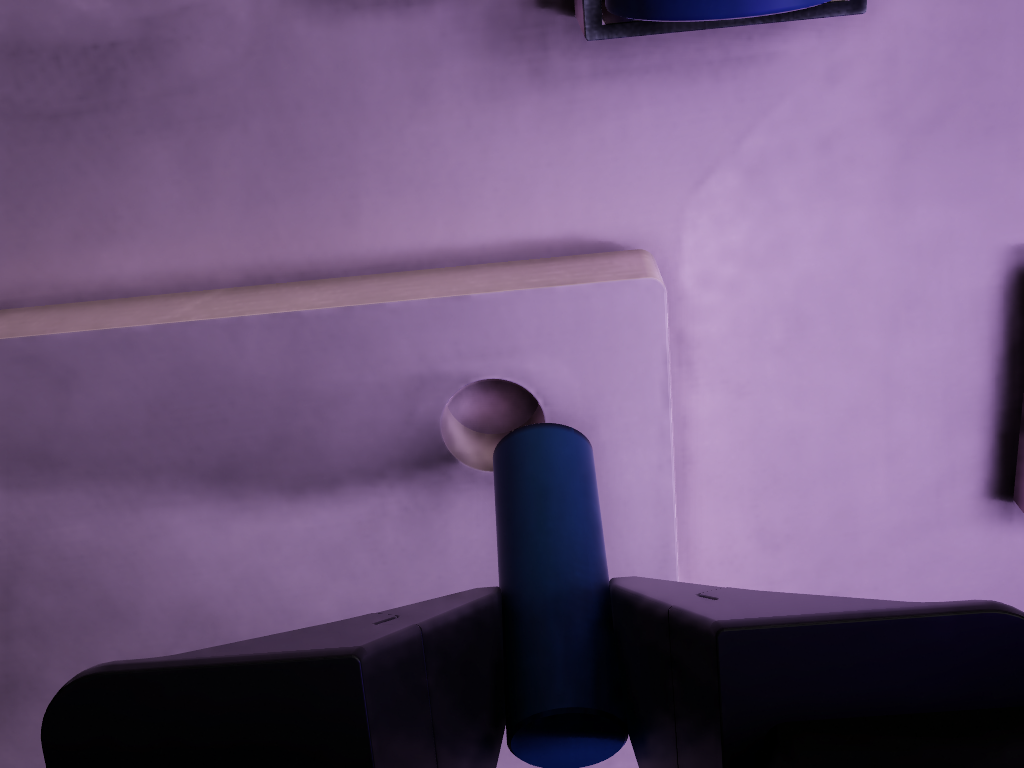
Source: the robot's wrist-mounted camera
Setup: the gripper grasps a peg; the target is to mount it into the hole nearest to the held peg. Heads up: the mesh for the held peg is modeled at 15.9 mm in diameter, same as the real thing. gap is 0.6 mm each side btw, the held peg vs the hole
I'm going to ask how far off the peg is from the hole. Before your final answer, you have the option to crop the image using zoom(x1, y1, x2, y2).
zoom(300, 278, 790, 768)
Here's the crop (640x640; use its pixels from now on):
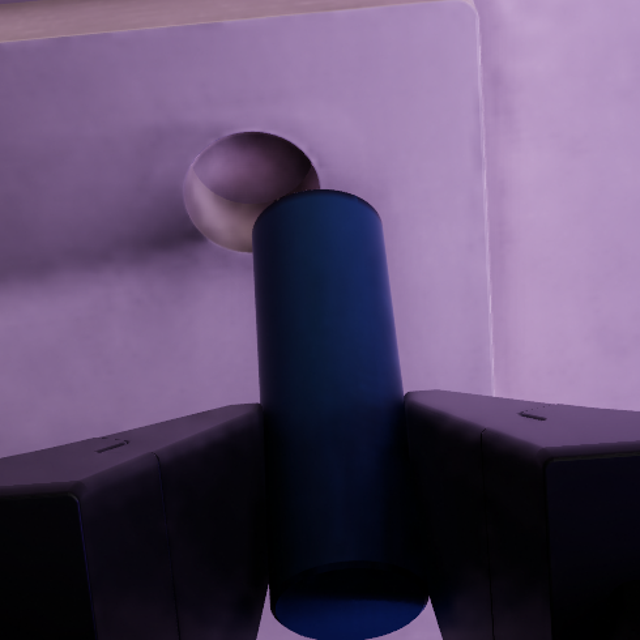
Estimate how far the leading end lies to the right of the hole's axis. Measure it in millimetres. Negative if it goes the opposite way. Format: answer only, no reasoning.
7.9
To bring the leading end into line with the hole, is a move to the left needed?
Yes
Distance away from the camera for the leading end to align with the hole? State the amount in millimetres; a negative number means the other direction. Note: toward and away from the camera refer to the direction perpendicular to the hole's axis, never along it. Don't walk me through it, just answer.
0.6
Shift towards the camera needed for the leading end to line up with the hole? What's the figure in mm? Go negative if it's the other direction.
-0.6
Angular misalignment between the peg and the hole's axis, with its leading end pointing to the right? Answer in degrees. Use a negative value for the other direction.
-1
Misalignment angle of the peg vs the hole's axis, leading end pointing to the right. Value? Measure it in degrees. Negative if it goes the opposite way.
-1
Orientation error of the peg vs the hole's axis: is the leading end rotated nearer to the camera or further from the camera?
Nearer
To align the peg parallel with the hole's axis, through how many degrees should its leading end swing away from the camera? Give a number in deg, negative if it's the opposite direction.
20
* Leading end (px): (317, 230)
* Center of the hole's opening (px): (252, 193)
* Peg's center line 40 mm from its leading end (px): (342, 521)
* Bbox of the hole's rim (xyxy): [184, 133, 318, 252]
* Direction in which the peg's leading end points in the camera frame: [-0.05, -0.71, 0.70]
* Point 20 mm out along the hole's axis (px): (252, 272)
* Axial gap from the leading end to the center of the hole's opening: 11.7 mm
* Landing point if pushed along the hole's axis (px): (313, 186)
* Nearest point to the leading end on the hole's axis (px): (252, 237)
